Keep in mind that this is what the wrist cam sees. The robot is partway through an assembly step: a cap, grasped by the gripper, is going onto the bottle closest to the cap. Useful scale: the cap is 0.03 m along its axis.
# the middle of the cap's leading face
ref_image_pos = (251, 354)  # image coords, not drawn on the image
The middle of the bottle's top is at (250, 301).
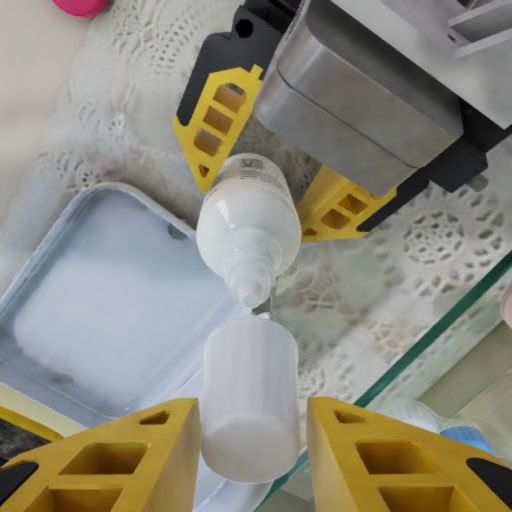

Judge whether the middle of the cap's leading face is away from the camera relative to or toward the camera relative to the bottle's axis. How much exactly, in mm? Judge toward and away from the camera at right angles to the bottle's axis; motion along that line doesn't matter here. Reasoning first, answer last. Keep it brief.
Leading end at (251, 354), bottle at (250, 301)
Gap along the axis ≈ 22.1 mm
Pushed straight on, it lands at (250, 309)
Its miss has a component of 8.0 px away from the camera
Scale that way ≈ 2.74 px/mm
Offset = 8.0 / 2.74 = 2.9 mm
Answer: Away, 2.9 mm

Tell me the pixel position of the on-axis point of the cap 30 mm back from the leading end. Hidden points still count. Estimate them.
(250, 452)

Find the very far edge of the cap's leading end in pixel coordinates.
(251, 390)

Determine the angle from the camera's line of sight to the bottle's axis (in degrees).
32°

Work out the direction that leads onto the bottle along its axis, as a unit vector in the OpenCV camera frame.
[-0.01, -0.43, 0.90]

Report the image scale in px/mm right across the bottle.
3.2

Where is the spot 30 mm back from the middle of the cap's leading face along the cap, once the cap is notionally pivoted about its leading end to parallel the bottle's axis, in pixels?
(251, 452)
